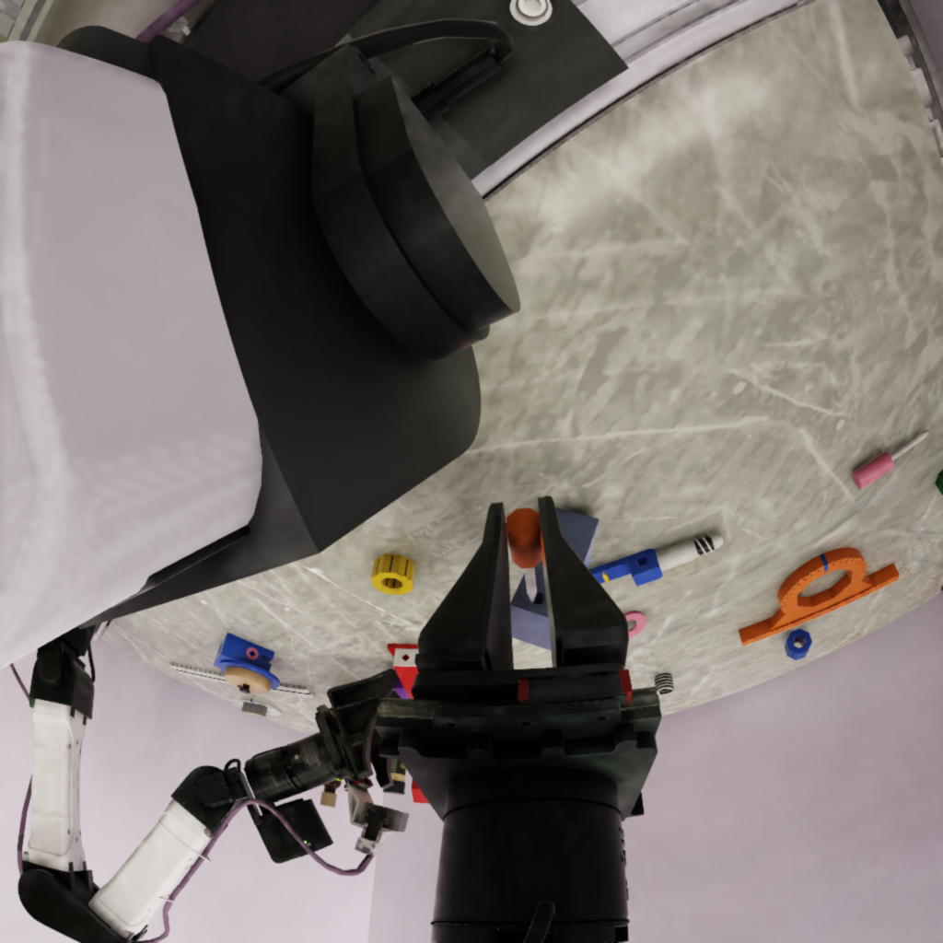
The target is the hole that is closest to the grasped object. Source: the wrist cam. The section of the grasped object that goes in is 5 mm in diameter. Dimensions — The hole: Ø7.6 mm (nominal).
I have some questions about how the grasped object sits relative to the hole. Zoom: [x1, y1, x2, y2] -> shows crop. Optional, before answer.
[480, 550, 580, 650]
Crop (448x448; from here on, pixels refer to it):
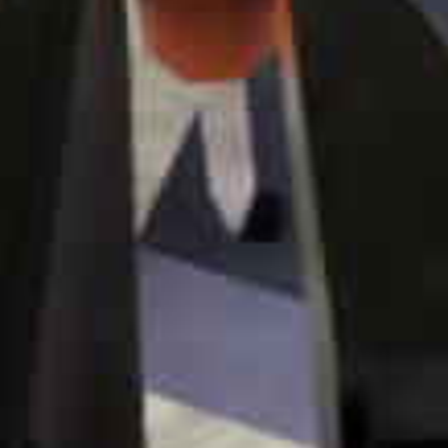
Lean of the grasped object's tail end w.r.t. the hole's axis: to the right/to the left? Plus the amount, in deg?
4° left
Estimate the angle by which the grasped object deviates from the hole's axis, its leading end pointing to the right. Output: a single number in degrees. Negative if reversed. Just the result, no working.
4
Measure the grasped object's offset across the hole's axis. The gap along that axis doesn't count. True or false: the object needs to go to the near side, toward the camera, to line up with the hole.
False
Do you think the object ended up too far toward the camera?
Yes
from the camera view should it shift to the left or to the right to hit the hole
to the right
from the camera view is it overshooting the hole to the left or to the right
to the left
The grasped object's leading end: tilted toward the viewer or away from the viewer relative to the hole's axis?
Away
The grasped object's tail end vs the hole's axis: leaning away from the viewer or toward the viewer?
Toward
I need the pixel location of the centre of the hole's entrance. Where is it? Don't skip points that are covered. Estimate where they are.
(260, 217)
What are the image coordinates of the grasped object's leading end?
(236, 225)
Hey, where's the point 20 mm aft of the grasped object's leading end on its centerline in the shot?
(228, 150)
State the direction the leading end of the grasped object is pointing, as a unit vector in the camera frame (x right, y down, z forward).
[0.16, 0.65, 0.74]
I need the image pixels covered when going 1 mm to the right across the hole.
8.2
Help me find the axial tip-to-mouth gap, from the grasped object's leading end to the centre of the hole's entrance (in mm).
3.4
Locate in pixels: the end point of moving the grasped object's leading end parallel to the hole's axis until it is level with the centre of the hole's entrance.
(235, 239)
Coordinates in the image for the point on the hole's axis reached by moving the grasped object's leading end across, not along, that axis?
(261, 203)
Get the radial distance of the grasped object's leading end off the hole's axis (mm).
4.4
